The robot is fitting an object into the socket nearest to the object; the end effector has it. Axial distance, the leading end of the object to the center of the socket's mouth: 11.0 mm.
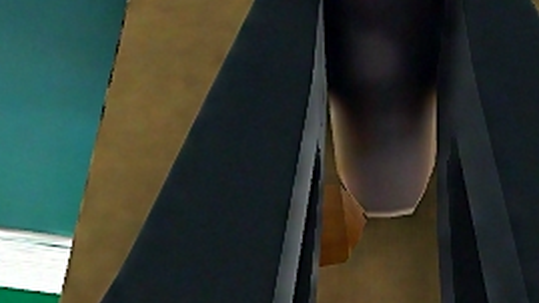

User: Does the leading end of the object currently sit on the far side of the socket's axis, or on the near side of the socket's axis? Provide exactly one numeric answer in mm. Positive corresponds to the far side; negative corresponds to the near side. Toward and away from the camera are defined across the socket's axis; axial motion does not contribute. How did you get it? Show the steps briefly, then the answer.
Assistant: Leading end at (386, 183), socket at (319, 224)
Gap along the axis ≈ 11.0 mm
Pushed straight in, it lands at (387, 226)
Its miss has a component of 9.9 px to the near side
Scale that way ≈ 8.09 px/mm
Offset = 9.9 / 8.09 = 1.2 mm
Answer: -1.2

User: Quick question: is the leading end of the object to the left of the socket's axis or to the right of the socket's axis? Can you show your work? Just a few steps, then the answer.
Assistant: Leading end at (386, 183), socket at (319, 224)
Gap along the axis ≈ 11.0 mm
Pushed straight in, it lands at (387, 226)
Its miss has a component of 67.5 px right
Scale that way ≈ 8.45 px/mm
Offset = 67.5 / 8.45 = 8.0 mm
Answer: right

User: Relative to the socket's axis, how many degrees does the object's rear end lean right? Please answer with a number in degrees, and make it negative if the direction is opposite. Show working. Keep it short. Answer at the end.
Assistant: Leading end at (386, 183)
30 mm back along its center line: (383, 18)
If it were straight, that would be at (380, 17)
The difference has a component of 3.0 px right
At about 12.18 px/mm, that's 3.0 / 12.18 = 0.2 mm
Its rear end leans asin(0.2 / 30) = 0° that way
Answer: 0

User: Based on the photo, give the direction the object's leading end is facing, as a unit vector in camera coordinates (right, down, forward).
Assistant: [0.01, 0.65, 0.76]
